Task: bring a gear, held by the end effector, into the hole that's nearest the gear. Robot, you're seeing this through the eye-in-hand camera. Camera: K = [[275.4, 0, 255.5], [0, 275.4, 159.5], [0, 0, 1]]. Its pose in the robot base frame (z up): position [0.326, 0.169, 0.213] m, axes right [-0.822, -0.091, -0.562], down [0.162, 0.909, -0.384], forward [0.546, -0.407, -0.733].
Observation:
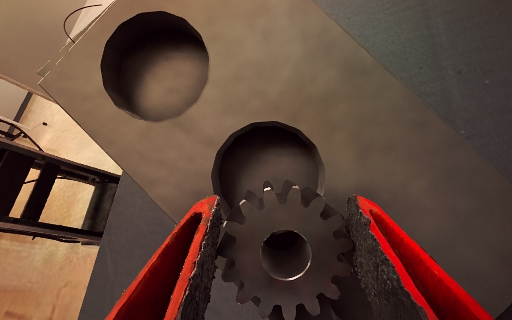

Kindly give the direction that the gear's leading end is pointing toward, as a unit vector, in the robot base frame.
[0.52, -0.42, -0.74]
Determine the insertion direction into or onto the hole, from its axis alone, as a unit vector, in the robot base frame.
[0.50, -0.41, -0.77]
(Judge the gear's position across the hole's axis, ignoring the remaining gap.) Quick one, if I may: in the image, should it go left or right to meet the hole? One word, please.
left
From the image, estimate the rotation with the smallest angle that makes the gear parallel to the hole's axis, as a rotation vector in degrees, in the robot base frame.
[1, 2, 0]
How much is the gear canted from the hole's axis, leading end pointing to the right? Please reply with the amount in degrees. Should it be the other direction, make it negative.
-2
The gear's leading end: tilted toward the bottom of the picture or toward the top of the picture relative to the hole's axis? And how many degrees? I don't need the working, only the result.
up, 1°
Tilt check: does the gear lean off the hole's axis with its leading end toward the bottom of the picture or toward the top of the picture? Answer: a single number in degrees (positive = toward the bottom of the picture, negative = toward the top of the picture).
-1
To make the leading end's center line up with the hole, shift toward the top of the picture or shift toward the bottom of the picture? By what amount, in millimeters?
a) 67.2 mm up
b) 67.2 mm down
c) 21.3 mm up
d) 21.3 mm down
c
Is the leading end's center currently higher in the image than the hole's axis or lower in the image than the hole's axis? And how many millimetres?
lower, 21.3 mm
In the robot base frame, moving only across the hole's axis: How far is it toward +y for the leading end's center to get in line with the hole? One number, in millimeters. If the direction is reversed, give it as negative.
-19.1
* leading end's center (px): (280, 232)
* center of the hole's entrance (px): (267, 177)
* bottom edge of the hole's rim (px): (267, 235)
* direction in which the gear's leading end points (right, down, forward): [0.02, -0.01, 1.00]
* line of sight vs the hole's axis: 3°
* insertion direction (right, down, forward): [0.06, 0.01, 1.00]
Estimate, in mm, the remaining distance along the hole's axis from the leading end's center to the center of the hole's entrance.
Hard to tell from nearly end-on: probably 0 to 13 mm. A side view would settle it.
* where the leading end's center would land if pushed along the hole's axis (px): (280, 230)
